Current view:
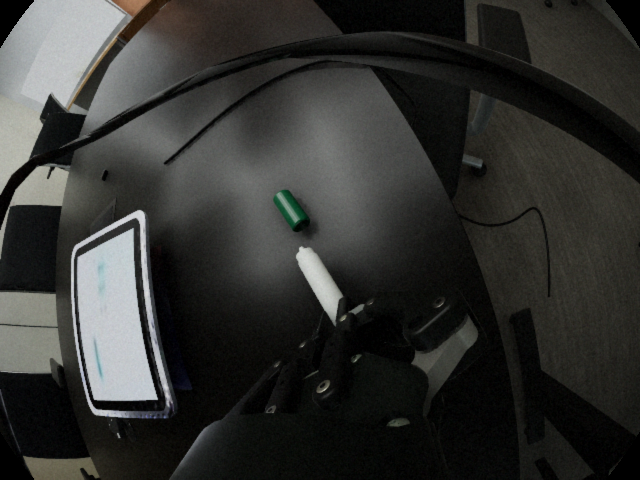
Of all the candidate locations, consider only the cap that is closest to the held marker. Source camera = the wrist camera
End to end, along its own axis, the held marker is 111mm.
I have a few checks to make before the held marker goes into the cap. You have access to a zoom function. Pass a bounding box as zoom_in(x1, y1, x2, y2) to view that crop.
zoom_in(250, 180, 370, 300)
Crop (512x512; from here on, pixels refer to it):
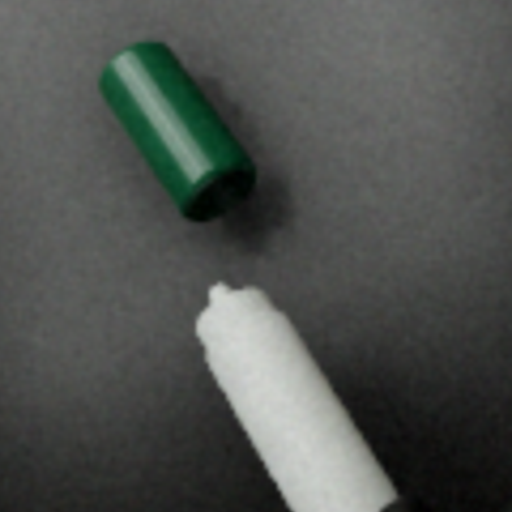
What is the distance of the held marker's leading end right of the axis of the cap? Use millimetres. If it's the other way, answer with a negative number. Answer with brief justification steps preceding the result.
Leading end at (215, 286), cap at (222, 195)
Gap along the axis ≈ 22.7 mm
Pushed straight in, it lands at (156, 198)
Its miss has a component of 56.0 px left
Scale that way ≈ 4.89 px/mm
Offset = 56.0 / 4.89 = 11.5 mm
Answer: -11.5
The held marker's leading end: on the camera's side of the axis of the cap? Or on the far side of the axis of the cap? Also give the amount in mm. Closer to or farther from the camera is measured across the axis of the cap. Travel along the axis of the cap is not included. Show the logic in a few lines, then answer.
Leading end at (215, 286), cap at (222, 195)
Gap along the axis ≈ 22.7 mm
Pushed straight in, it lands at (156, 198)
Its miss has a component of 34.4 px towards the camera
Scale that way ≈ 2.24 px/mm
Offset = 34.4 / 2.24 = 15.4 mm
Answer: camera's side, 15.4 mm
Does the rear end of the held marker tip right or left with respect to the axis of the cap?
left
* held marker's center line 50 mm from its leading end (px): (346, 505)
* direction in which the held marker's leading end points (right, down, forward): [-0.48, -0.74, 0.48]
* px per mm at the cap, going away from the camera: 2.1
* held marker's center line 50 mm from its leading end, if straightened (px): (364, 503)
